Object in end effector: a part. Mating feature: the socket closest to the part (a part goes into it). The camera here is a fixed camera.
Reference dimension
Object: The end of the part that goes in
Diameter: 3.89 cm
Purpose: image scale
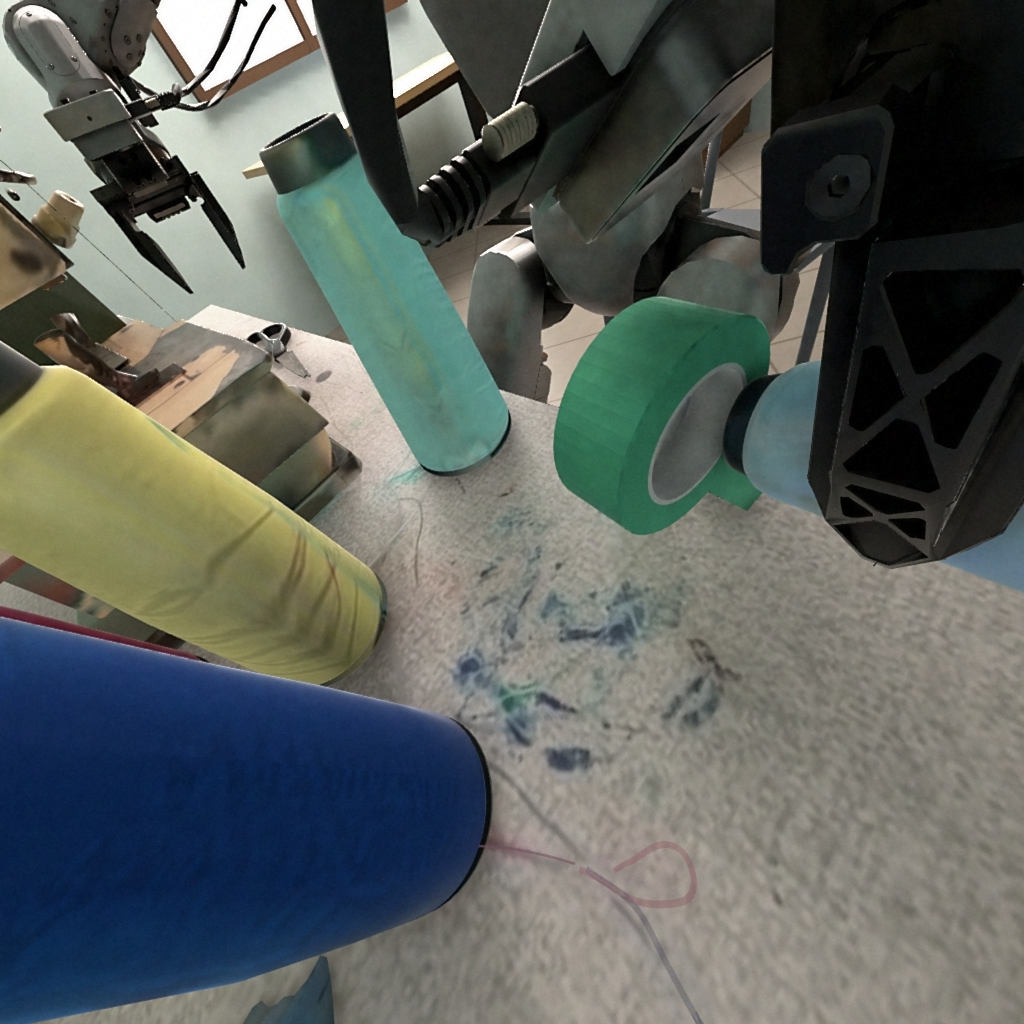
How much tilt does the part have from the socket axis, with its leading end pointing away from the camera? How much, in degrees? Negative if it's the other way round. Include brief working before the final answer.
If it were straight, the part would be seen about 71° from end-on
It's seen about 65° from end-on
Its tail end leans 71 - 65 = 6° toward the camera, so its leading end points away from the camera
Answer: 6
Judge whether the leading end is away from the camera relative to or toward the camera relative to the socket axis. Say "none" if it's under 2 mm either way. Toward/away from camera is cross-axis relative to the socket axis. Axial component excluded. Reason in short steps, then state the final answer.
Leading end at [747, 423], socket at [698, 439]
Gap along the axis ≈ 2.8 mm
Pushed straight in, it lands at [738, 420]
Its miss has a component of 25.5 px away from the camera
Scale that way ≈ 1.31 px/mm
Offset = 25.5 / 1.31 = 19.5 mm
Answer: away
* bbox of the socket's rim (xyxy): [652, 369, 742, 500]
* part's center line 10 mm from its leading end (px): [781, 429]
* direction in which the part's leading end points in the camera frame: [-0.57, -0.33, 0.75]
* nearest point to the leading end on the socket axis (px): [707, 443]
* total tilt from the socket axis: 12°
